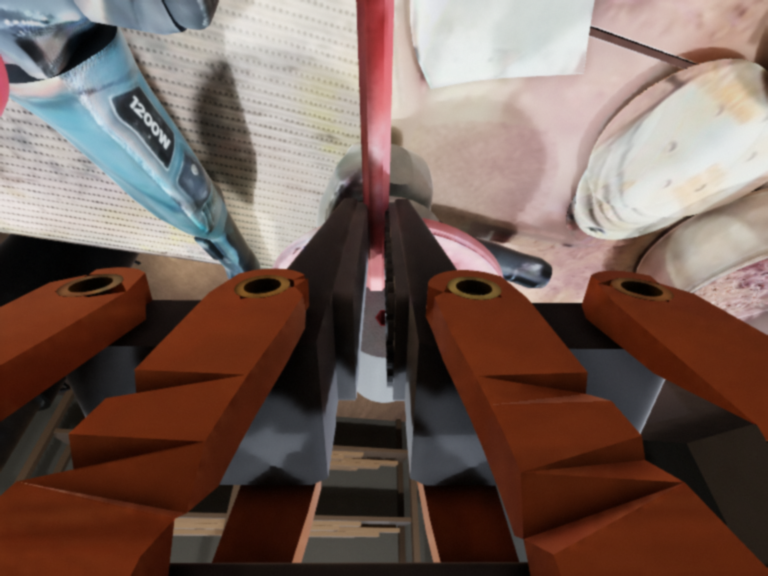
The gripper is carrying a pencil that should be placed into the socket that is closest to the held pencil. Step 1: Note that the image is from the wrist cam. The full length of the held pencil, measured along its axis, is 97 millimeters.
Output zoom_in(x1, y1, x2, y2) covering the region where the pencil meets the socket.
zoom_in(240, 170, 460, 390)
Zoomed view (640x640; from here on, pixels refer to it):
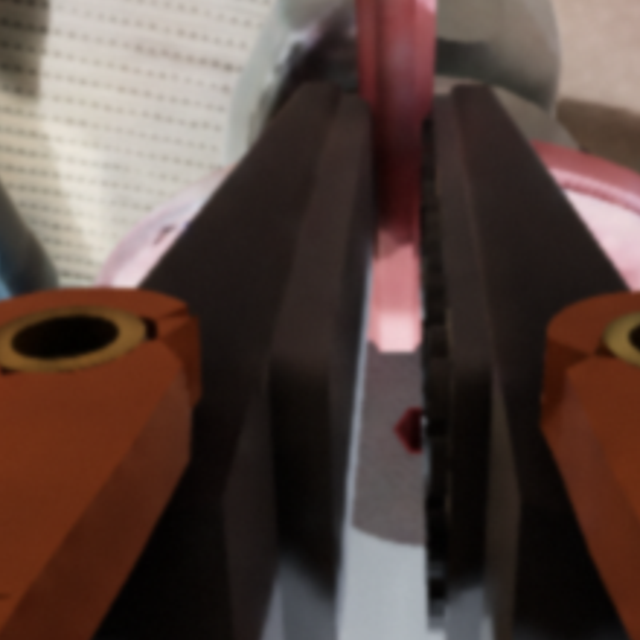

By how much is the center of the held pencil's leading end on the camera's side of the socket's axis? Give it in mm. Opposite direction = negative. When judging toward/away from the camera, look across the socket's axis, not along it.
7.4

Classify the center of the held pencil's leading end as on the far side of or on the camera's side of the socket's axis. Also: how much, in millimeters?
7.4 mm to the camera's side

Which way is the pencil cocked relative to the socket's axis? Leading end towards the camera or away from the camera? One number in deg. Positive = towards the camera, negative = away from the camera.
6

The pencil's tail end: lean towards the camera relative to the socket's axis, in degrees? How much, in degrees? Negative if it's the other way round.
-6
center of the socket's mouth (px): [425, 430]
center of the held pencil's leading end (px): [397, 332]
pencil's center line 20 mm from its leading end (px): [396, 206]
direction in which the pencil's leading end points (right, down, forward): [-0.01, 0.69, 0.72]
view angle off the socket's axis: 33 deg
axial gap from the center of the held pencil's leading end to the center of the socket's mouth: 33.4 mm
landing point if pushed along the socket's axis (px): [396, 470]
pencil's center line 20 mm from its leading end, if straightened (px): [397, 219]
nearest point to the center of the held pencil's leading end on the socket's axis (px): [431, 289]
